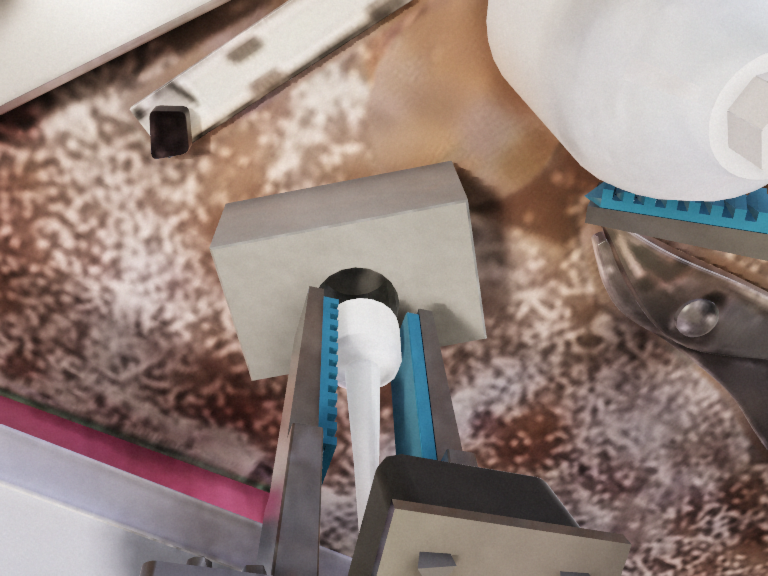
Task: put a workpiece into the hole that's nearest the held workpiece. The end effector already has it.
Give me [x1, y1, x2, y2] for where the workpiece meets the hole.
[170, 196, 550, 576]
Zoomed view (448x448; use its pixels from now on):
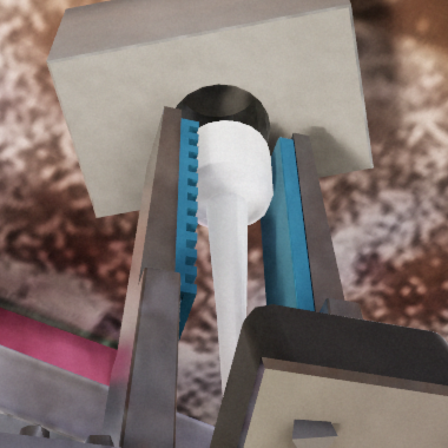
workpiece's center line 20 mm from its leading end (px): (227, 221)
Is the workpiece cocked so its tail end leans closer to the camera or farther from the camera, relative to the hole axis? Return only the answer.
farther
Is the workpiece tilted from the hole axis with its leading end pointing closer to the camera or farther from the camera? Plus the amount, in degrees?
10 degrees closer
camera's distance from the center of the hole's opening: 19.6 cm
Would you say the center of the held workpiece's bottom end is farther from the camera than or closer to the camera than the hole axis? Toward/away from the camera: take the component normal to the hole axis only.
farther
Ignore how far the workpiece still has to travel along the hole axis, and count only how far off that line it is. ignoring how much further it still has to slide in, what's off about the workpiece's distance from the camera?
it's too far
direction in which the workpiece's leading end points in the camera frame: [-0.05, -0.61, 0.79]
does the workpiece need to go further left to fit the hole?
yes
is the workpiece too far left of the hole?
no
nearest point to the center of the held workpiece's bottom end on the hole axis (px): (220, 147)
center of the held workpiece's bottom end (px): (224, 155)
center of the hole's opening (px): (220, 129)
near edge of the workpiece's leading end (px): (223, 119)
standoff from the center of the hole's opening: 7.8 mm
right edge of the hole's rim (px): (270, 127)
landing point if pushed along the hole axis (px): (223, 137)
